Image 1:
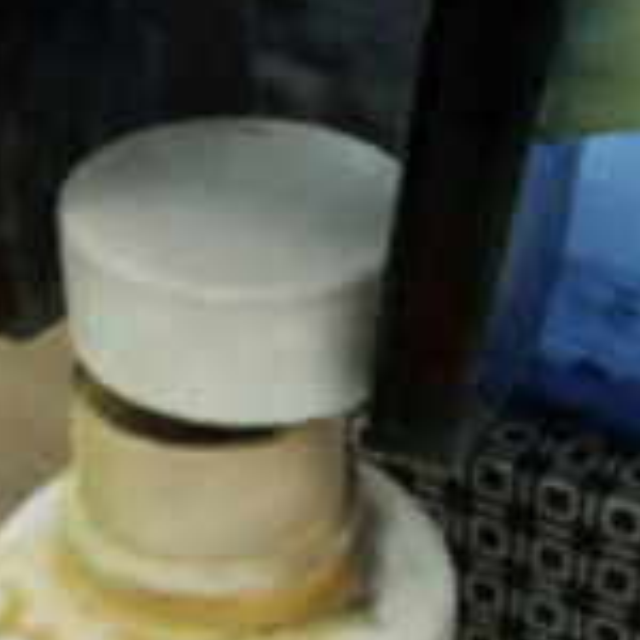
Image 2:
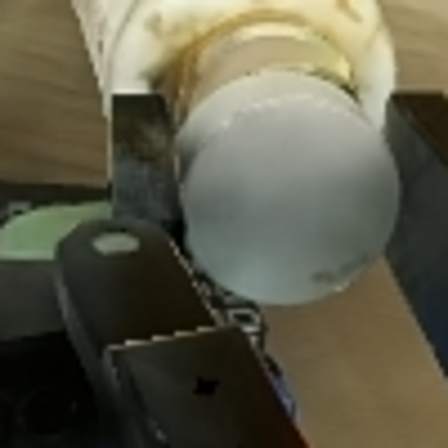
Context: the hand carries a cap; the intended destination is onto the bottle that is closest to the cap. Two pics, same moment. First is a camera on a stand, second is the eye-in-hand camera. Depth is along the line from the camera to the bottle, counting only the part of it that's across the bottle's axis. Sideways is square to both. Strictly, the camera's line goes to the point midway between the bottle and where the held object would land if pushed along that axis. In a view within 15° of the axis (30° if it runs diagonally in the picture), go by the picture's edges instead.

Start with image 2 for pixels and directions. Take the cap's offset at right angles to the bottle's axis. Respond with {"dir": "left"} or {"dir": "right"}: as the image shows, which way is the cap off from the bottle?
{"dir": "left"}
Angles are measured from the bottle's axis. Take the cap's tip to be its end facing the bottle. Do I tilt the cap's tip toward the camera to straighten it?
Yes.
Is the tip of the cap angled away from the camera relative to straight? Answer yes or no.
yes
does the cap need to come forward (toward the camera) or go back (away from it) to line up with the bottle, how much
forward, 1 mm
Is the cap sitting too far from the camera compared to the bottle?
Yes
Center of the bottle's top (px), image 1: (207, 375)
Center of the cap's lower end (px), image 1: (251, 319)
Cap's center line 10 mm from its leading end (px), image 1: (250, 206)
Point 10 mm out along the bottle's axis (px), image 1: (201, 261)
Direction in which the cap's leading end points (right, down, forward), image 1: [-0.09, 0.78, 0.62]
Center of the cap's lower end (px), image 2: (273, 174)
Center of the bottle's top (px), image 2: (287, 140)
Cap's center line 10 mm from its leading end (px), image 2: (288, 202)
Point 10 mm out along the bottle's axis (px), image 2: (306, 171)
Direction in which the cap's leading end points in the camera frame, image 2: [-0.06, -0.30, 0.95]
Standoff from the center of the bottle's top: 4 mm
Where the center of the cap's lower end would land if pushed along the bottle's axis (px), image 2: (266, 161)
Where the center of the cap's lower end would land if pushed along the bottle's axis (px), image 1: (253, 366)
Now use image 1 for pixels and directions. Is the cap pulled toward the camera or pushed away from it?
pushed
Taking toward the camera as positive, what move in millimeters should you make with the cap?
1 mm
